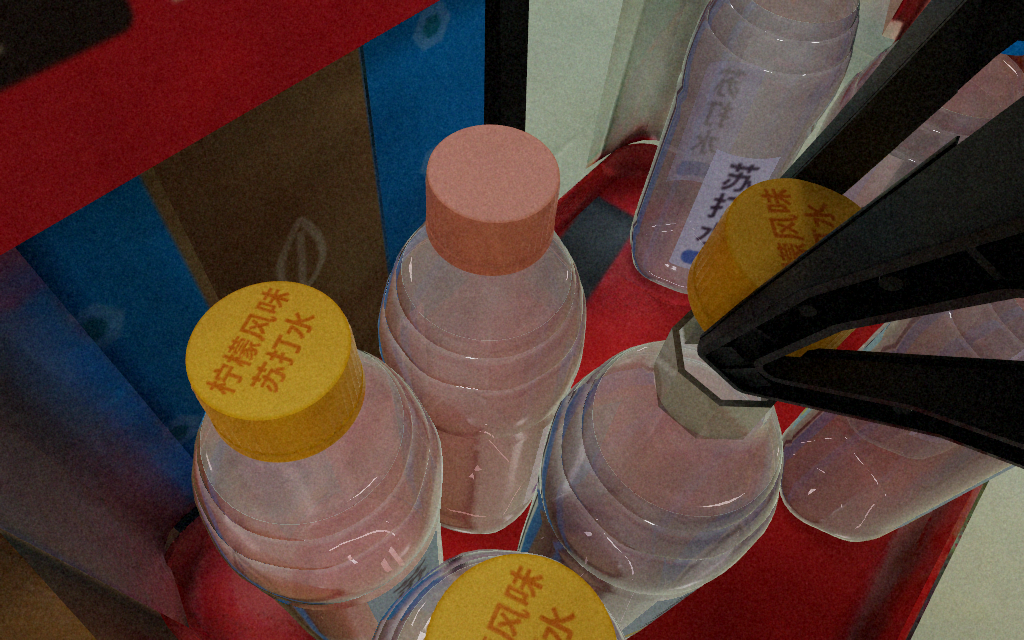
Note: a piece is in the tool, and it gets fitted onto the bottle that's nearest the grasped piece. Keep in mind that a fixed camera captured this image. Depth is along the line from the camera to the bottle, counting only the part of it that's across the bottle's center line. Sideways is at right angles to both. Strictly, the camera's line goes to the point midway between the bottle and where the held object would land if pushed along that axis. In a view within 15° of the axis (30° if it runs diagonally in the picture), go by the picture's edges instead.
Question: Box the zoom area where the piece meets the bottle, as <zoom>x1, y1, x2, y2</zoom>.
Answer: <zoom>600, 170, 900, 470</zoom>
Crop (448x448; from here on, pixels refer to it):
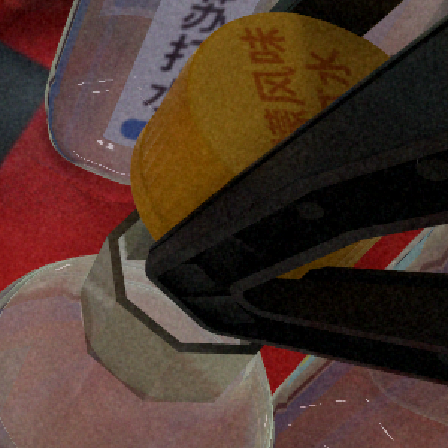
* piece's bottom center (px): (247, 192)
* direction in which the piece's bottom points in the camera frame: [-0.11, 0.49, 0.86]
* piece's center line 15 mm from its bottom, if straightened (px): (294, 122)
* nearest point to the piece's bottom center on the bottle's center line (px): (221, 242)
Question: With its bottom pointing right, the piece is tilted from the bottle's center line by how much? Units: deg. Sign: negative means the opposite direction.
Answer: -3
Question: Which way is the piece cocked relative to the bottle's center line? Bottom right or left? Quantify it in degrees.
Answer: left, 3°
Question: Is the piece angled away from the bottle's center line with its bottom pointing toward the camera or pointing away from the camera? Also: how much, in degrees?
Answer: away, 1°
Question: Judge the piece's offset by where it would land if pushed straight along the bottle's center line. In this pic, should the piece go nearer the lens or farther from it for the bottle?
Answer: Nearer
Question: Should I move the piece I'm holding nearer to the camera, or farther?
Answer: I should move it nearer.
